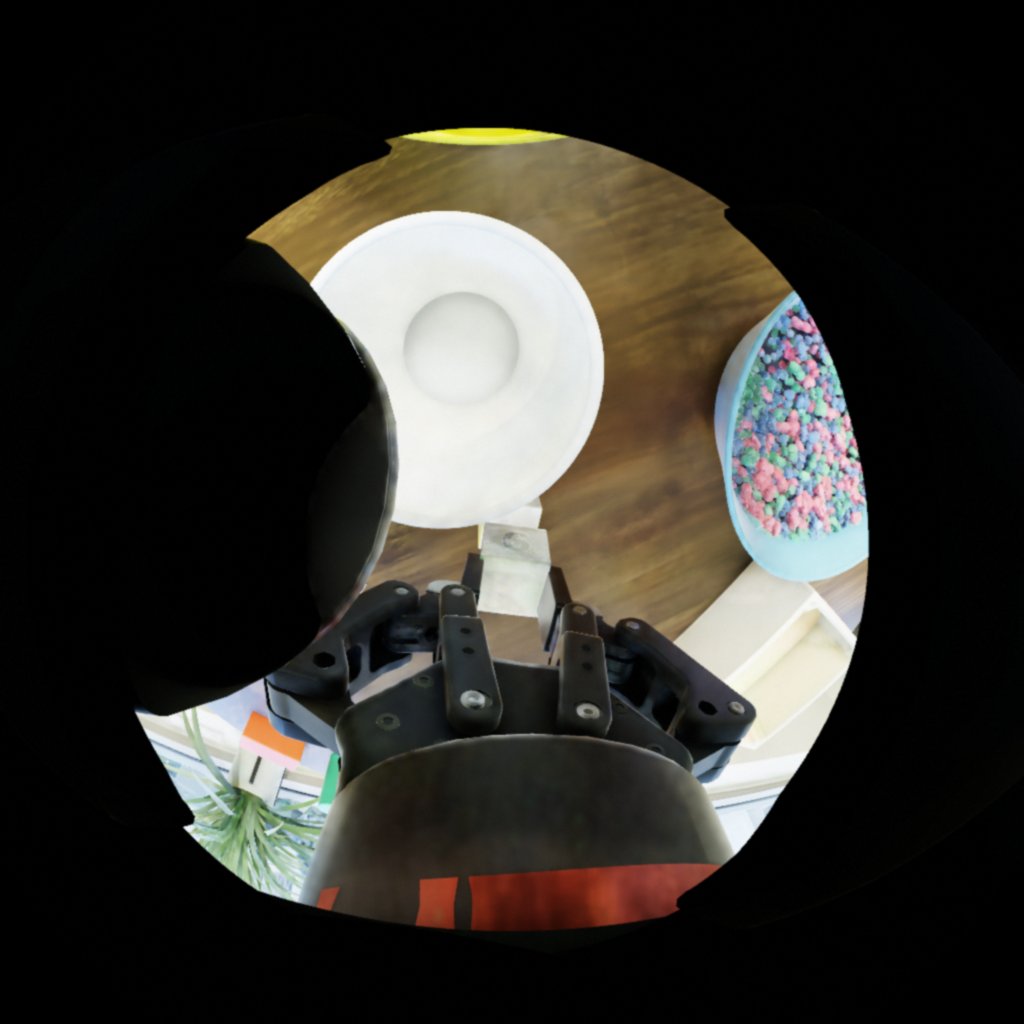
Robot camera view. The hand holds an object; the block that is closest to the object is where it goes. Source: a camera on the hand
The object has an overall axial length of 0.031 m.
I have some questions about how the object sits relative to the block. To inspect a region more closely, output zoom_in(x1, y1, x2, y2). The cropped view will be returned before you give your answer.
zoom_in(410, 470, 570, 630)
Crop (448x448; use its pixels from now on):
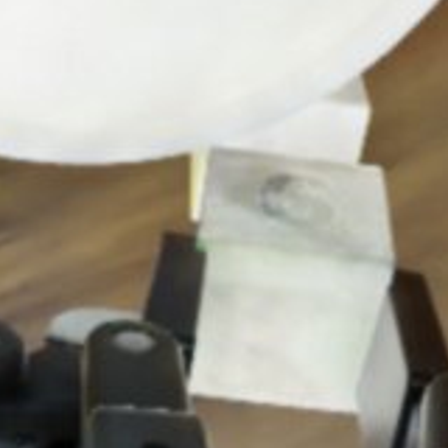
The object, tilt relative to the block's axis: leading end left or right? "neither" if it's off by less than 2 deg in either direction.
Right
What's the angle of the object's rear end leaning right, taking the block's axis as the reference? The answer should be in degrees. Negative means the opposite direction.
-4
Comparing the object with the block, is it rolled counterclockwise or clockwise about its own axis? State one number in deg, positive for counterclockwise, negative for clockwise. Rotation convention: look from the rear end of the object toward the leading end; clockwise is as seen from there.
3
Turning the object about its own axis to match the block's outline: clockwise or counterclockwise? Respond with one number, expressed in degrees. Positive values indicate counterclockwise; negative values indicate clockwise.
-3
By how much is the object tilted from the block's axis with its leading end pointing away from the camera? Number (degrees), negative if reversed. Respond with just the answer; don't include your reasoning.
1
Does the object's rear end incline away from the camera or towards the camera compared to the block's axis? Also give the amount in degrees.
1 deg towards
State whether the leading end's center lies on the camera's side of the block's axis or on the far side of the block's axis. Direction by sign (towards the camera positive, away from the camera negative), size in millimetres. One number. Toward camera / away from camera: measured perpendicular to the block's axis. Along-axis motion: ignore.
-2.7
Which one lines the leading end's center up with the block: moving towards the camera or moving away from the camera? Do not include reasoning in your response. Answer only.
Towards
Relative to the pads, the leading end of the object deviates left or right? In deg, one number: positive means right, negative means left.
0
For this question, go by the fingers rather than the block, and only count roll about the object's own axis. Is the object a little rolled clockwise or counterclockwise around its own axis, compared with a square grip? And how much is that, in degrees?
3 deg counterclockwise
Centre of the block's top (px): [279, 167]
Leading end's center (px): [284, 228]
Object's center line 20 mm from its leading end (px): [282, 292]
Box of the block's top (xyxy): [188, 83, 373, 243]
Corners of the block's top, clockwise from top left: [214, 83], [373, 108], [339, 243], [188, 222]
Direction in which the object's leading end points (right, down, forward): [0.02, -0.43, 0.90]
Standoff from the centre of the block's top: 17.7 mm
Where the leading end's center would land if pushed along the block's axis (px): [279, 179]
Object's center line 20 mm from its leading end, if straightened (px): [292, 292]
